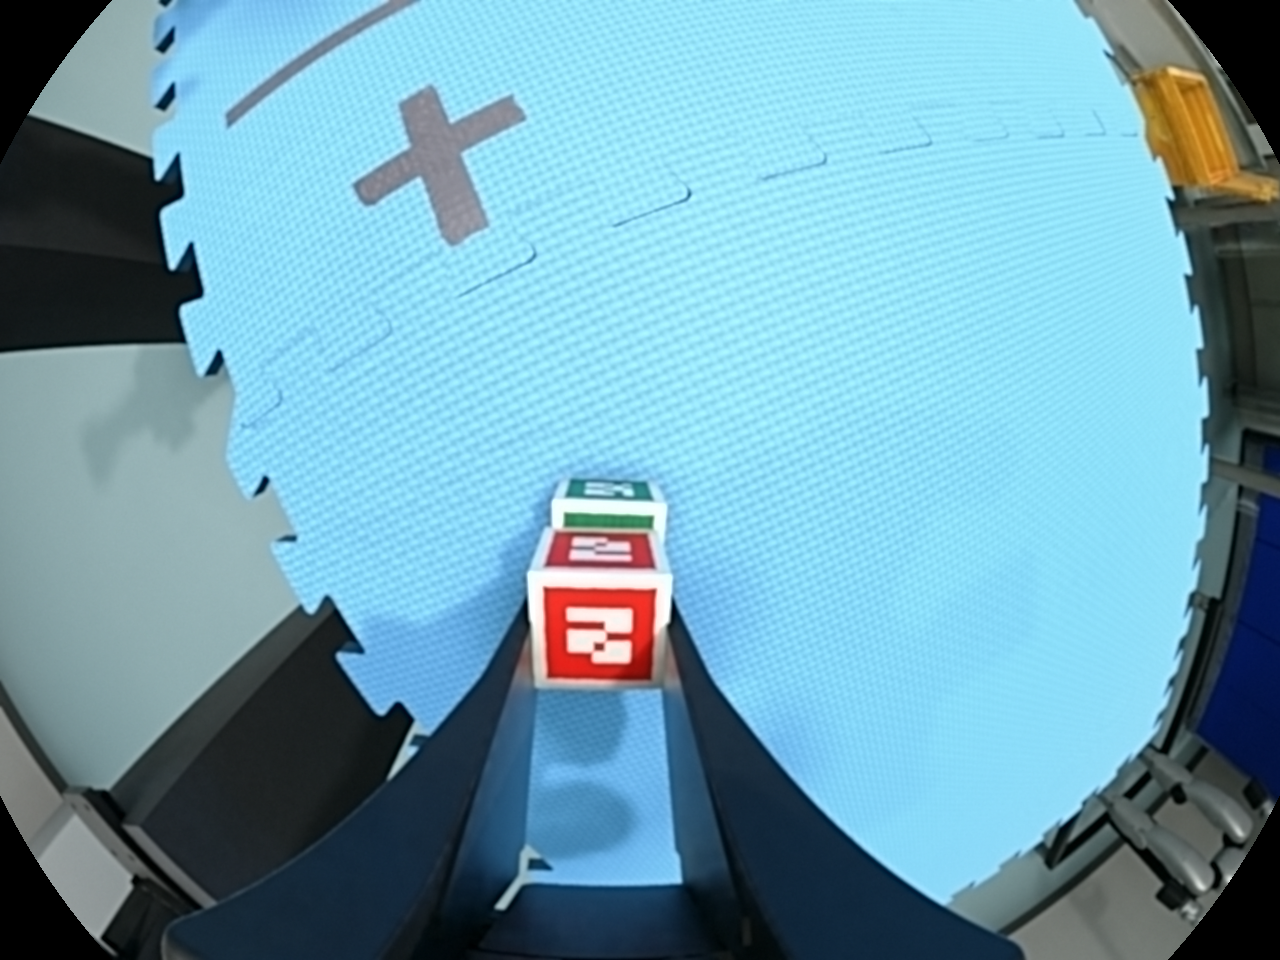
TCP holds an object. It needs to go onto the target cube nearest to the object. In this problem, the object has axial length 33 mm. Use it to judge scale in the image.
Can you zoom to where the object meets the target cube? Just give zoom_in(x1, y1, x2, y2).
zoom_in(480, 460, 700, 680)
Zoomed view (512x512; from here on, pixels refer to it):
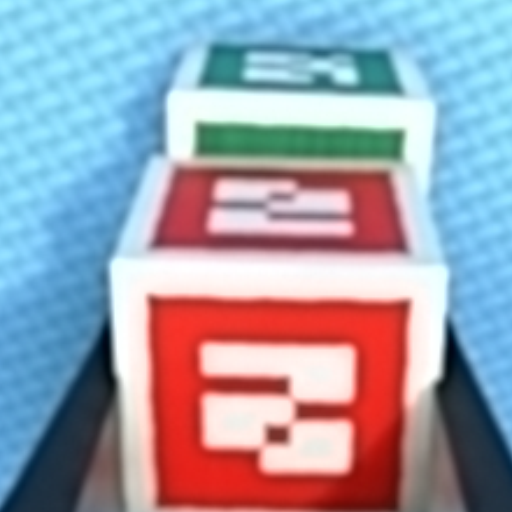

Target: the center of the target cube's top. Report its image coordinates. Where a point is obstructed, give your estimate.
(296, 223)

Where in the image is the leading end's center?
(281, 278)

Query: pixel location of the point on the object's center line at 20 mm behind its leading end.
(279, 352)

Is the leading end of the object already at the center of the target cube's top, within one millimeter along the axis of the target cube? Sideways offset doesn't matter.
Yes

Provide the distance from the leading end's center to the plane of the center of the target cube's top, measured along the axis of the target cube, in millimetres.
0.6

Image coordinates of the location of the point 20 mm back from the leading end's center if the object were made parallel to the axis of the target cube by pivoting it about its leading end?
(280, 351)

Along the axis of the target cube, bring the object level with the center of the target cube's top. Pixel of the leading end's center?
(281, 276)

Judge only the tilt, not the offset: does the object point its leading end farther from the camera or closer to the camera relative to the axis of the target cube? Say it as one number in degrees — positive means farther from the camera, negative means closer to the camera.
0

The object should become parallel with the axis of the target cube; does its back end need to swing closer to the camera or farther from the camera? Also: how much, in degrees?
0 degrees

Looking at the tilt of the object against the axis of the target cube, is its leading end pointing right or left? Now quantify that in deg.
0 degrees

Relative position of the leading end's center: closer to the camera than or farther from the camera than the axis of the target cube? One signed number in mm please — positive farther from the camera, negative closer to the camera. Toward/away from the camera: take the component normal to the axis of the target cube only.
7.4

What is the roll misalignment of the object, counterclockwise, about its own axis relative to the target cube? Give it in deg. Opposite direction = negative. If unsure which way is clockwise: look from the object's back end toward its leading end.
1

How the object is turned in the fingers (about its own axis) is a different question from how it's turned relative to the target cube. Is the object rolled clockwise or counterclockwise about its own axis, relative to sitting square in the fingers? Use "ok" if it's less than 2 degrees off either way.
ok
